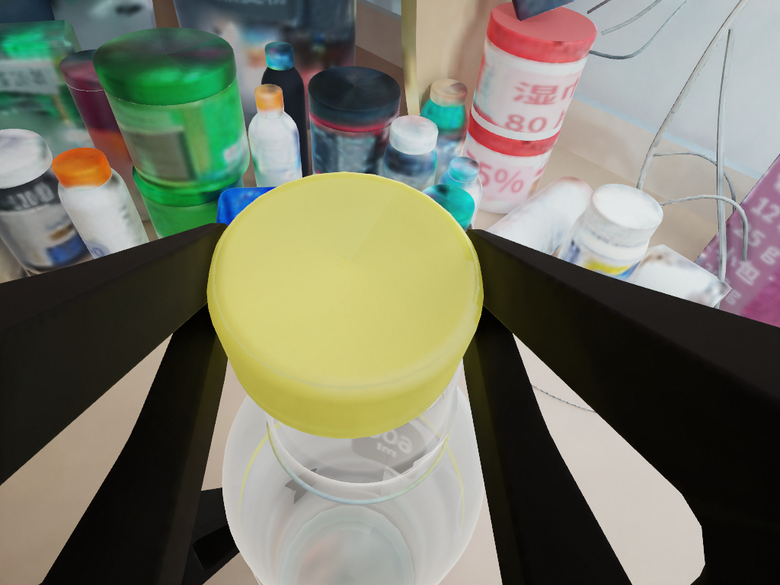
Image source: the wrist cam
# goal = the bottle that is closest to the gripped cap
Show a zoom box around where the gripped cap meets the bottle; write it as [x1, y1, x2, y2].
[30, 100, 510, 580]
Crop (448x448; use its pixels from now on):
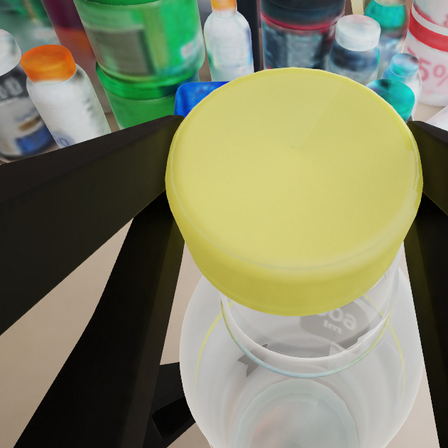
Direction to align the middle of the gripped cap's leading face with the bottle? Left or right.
Right
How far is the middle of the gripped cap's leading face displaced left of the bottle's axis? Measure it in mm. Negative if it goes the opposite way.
3.3
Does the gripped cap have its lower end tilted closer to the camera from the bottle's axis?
No
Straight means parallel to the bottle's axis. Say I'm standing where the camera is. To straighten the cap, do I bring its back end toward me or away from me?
Away
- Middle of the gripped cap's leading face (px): [296, 209]
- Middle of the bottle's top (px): [313, 222]
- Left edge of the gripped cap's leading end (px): [186, 205]
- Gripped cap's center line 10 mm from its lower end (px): [297, 180]
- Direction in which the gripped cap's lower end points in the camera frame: [-0.09, 0.55, 0.83]
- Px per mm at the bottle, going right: 5.0
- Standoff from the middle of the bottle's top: 4.4 mm
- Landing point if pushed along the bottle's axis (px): [296, 222]
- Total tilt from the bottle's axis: 7.6 degrees
